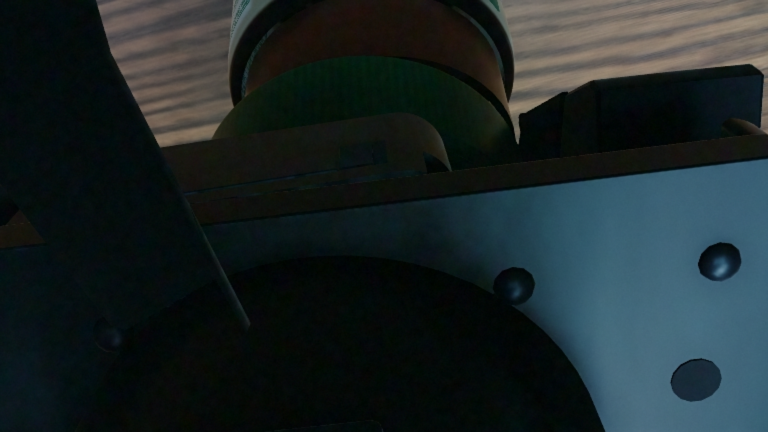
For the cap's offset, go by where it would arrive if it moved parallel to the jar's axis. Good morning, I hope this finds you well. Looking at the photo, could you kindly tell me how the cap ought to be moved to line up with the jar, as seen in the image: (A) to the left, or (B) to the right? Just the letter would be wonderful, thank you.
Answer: B
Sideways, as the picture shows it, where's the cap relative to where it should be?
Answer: Too far left
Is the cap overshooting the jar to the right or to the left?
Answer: left
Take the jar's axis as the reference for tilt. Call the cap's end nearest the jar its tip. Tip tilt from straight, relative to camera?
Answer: 12° away from the camera.
